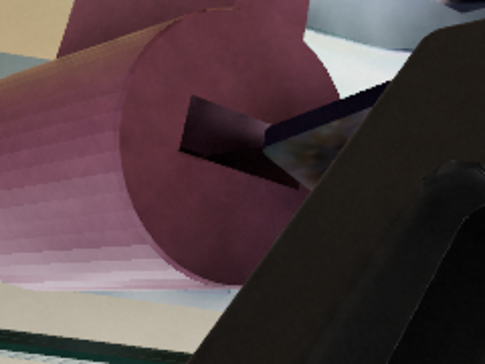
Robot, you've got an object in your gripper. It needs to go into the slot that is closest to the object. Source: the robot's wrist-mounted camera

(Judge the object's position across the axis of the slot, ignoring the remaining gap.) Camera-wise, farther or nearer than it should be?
Farther

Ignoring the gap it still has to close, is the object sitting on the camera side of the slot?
No

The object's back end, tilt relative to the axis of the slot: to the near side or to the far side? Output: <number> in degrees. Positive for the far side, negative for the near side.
18.8

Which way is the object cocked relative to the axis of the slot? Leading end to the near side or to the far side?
Near side

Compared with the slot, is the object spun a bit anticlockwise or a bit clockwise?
clockwise

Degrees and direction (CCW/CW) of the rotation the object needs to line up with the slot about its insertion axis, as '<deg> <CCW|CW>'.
11.0 CCW

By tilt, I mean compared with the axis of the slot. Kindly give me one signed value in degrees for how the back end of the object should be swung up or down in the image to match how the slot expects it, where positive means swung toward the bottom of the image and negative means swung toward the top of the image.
+9.9°

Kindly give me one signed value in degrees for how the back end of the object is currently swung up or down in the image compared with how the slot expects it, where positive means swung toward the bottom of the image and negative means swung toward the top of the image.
-9.9°

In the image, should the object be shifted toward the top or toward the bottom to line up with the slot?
Toward the top
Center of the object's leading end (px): (295, 168)
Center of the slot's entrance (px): (247, 144)
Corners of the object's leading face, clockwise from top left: (260, 129), (328, 184), (327, 204), (258, 149)
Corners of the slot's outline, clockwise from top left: (191, 94), (308, 138), (298, 190), (178, 151)
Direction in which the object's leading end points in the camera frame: [-0.88, 0.33, 0.34]
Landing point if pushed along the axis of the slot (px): (273, 171)
